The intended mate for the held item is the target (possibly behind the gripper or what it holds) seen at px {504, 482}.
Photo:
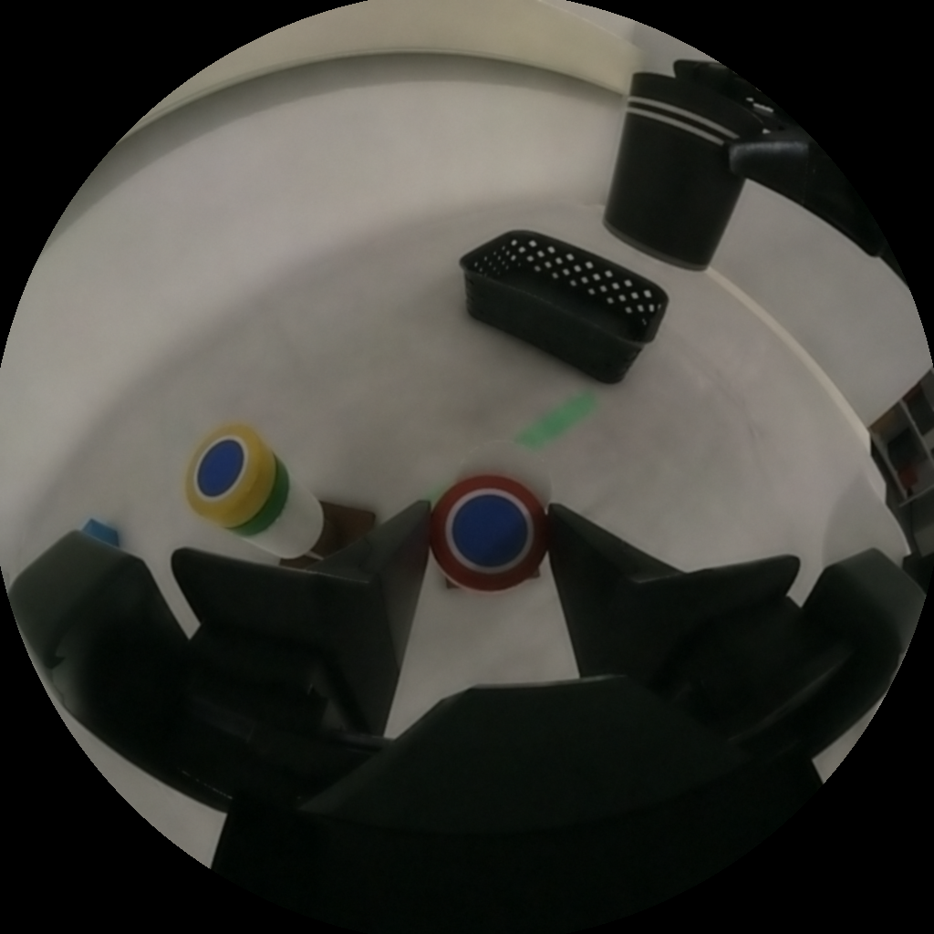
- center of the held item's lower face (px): [487, 539]
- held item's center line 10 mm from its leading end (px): [489, 531]
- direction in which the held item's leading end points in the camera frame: [-0.02, 0.44, 0.90]
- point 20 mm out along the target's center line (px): [511, 458]
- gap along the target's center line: 1.6 mm
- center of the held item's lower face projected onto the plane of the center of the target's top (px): [486, 540]

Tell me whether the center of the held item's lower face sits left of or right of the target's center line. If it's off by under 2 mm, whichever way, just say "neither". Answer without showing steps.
neither

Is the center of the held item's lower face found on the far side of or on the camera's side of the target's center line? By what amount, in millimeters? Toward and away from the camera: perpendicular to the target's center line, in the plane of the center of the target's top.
camera's side, 24.5 mm
